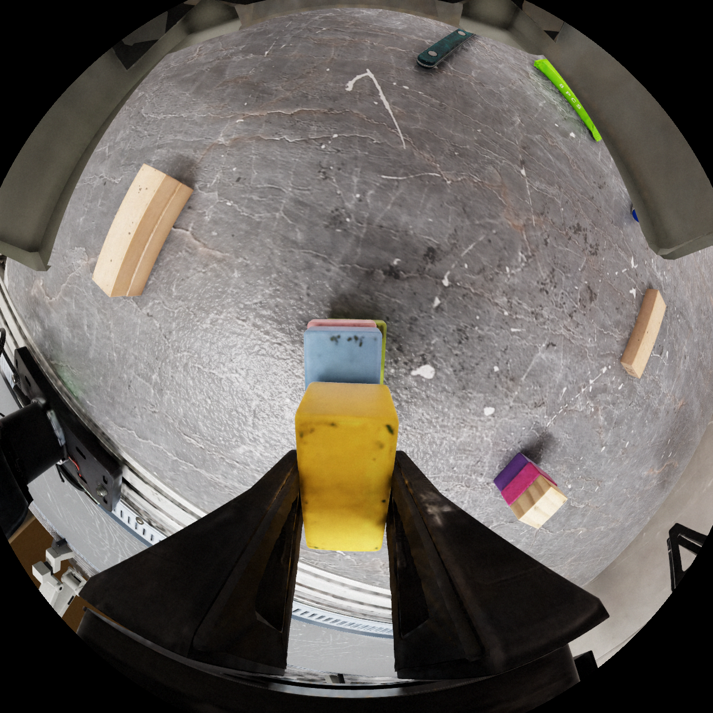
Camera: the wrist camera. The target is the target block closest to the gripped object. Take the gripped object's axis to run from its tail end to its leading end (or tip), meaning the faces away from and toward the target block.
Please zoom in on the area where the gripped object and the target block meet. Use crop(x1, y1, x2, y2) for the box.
crop(180, 180, 560, 560)
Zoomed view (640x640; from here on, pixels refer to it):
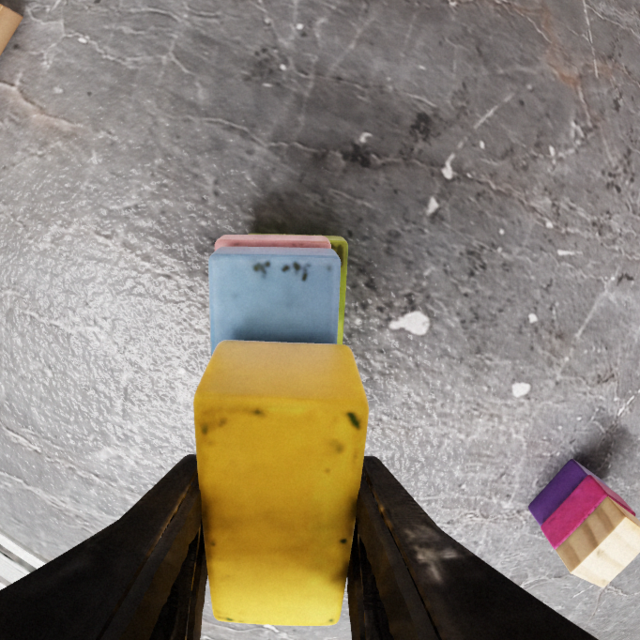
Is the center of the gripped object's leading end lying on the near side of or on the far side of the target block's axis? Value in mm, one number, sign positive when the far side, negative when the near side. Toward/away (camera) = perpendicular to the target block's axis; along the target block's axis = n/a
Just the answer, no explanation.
16
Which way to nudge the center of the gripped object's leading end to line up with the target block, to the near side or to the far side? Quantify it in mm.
Near side, 16 mm
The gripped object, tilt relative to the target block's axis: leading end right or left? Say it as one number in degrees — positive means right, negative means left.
0
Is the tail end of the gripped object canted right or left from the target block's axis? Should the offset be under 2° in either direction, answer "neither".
neither
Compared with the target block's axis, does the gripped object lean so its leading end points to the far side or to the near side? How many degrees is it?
0°
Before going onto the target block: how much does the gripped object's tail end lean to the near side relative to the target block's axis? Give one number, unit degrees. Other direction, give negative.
0
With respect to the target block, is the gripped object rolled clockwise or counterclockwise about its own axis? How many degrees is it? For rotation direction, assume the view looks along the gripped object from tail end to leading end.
Clockwise, 1°
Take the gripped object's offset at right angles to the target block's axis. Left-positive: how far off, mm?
-3 mm
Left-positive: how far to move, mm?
3 mm
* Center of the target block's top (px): (272, 387)
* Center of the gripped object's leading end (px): (281, 455)
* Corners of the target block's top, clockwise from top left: (206, 253), (342, 256), (328, 493), (216, 489)
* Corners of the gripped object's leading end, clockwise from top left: (218, 337), (351, 342), (331, 543), (226, 539)
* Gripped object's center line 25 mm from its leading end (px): (278, 524)
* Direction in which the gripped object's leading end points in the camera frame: [-0.01, -0.23, 0.97]
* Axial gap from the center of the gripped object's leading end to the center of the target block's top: 3 mm
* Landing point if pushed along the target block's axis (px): (281, 447)
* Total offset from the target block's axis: 17 mm
